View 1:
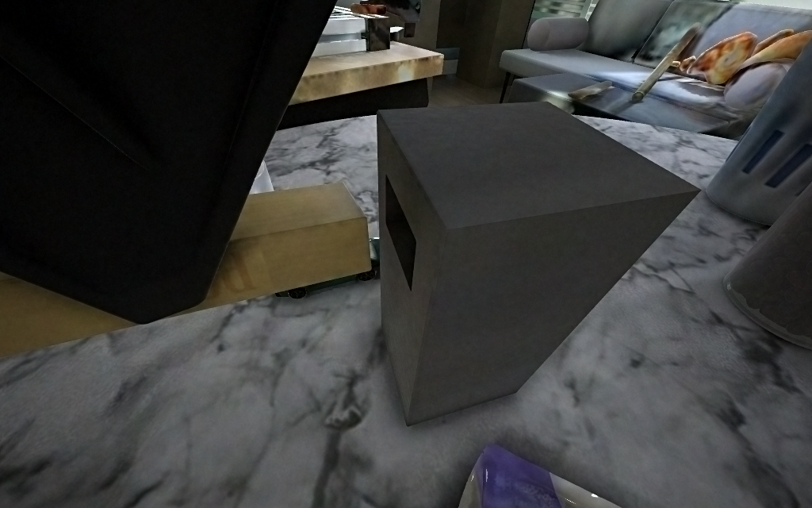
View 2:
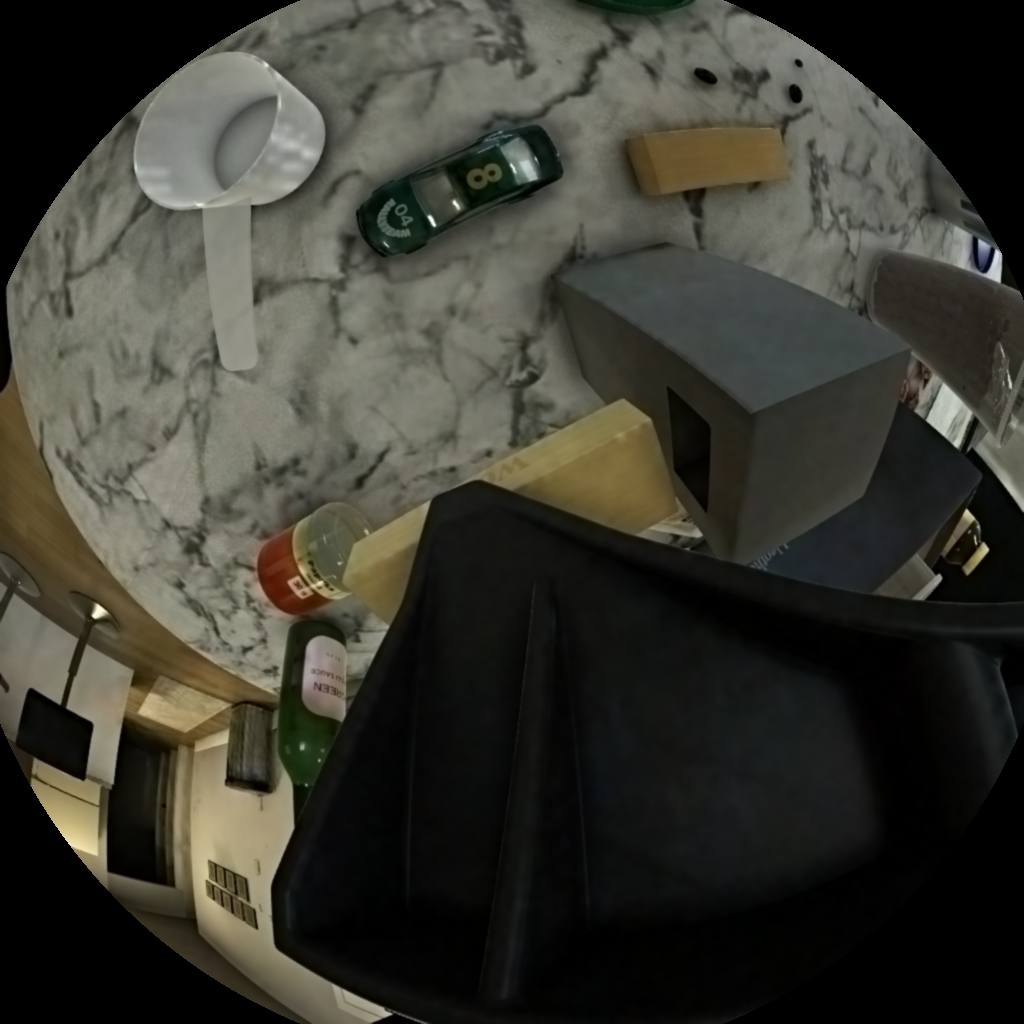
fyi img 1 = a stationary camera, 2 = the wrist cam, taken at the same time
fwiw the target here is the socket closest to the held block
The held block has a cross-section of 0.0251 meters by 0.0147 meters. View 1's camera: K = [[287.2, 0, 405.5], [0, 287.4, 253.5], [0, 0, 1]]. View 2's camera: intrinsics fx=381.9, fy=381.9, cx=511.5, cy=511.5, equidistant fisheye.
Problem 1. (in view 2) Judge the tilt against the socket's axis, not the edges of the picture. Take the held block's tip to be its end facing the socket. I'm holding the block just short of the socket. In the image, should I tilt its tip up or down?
Down

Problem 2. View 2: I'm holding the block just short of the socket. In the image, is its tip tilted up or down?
Up

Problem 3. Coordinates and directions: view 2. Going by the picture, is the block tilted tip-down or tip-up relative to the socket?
tip-up

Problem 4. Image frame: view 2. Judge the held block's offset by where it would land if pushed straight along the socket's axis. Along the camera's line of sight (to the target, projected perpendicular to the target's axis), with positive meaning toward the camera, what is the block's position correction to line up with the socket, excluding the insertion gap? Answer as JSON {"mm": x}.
{"mm": -4}

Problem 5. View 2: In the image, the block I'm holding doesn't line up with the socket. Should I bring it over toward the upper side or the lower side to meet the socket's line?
lower

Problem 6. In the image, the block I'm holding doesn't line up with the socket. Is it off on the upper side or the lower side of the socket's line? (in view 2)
upper

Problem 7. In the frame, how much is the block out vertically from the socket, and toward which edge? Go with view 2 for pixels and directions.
3 mm, toward the top edge

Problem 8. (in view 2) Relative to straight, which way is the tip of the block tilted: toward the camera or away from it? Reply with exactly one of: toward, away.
toward

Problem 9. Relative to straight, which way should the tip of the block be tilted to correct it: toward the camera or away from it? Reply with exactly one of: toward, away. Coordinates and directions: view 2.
away

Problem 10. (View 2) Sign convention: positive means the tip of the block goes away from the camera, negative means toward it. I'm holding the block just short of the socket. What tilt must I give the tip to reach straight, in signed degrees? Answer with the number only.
3
